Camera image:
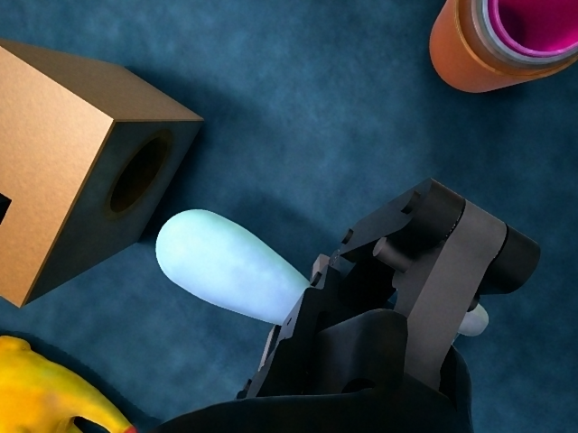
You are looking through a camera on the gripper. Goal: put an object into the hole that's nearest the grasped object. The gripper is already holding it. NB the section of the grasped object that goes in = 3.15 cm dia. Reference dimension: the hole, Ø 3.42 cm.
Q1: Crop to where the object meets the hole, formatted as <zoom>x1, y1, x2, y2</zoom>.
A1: <zoom>20, 40, 350, 370</zoom>
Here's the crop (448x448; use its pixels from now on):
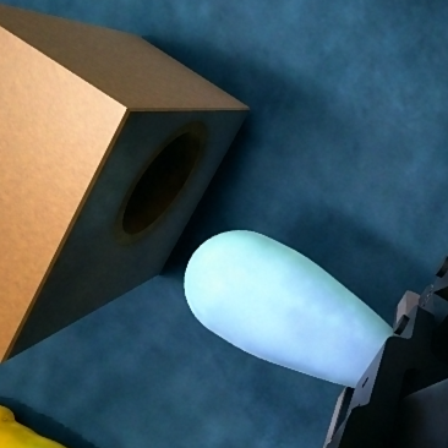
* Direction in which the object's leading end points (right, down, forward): [-0.86, -0.49, -0.12]

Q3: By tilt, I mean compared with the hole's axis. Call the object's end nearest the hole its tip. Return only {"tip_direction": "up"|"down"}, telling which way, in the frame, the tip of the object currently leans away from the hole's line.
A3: {"tip_direction": "down"}

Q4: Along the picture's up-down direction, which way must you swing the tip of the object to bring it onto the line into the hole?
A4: Upward
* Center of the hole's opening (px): (163, 183)
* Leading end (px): (192, 257)

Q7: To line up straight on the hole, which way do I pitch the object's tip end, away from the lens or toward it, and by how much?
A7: Away from the lens, 6.6°

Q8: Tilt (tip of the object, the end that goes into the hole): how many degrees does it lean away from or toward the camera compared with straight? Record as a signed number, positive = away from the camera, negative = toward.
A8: -6.6°
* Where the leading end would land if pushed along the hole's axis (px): (137, 221)
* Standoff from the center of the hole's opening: 18.2 mm
